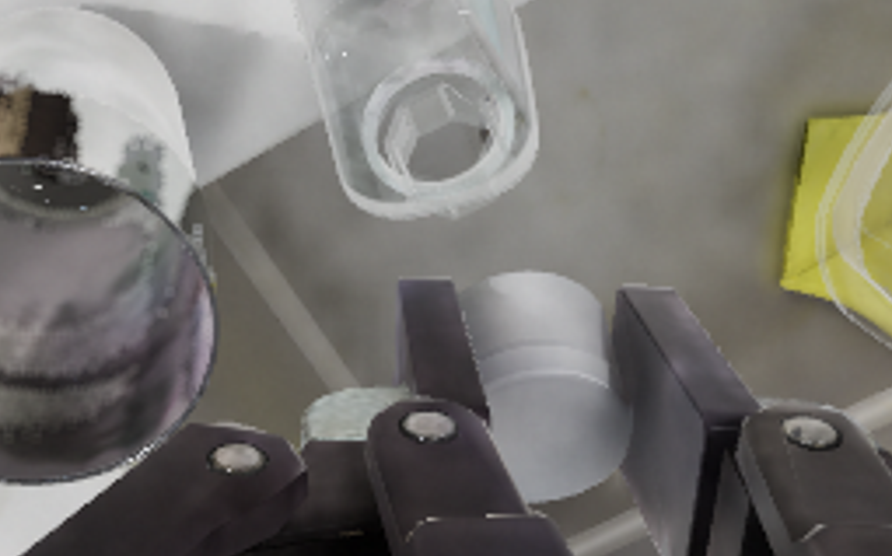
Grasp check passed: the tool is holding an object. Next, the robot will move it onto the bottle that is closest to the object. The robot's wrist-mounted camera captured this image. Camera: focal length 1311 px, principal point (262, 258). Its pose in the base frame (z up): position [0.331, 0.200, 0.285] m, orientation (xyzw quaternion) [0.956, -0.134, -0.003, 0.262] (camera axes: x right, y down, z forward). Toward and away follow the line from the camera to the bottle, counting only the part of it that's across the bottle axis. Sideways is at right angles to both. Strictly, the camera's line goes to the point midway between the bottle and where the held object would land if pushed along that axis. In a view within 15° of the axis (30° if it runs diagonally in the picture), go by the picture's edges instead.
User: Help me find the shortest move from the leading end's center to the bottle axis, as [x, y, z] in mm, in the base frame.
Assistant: [-0.5, 9.5, 0.0]
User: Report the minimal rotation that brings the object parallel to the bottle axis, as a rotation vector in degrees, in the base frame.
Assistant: [-8, 7, 0]
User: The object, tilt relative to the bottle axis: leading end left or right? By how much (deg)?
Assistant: right, 8°
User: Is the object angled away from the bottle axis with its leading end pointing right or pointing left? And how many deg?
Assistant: right, 8°
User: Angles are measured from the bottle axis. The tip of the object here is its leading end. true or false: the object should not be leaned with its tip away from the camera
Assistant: false
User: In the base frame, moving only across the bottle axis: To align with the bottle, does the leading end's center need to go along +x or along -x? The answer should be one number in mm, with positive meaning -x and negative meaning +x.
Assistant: 0.5
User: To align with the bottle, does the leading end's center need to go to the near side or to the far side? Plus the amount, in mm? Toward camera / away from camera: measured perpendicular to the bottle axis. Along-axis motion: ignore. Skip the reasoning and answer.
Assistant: near side, 9.5 mm
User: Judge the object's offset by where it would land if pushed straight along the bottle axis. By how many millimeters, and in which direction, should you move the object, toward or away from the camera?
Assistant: 9.5 mm toward the camera
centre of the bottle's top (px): (454, 167)
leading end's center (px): (518, 336)
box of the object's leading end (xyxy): [430, 269, 606, 398]
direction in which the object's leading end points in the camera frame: [0.02, -0.63, 0.77]
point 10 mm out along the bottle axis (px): (467, 197)
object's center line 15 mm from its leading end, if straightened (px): (546, 404)
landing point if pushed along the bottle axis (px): (468, 219)
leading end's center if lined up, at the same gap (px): (502, 278)
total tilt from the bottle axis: 10°
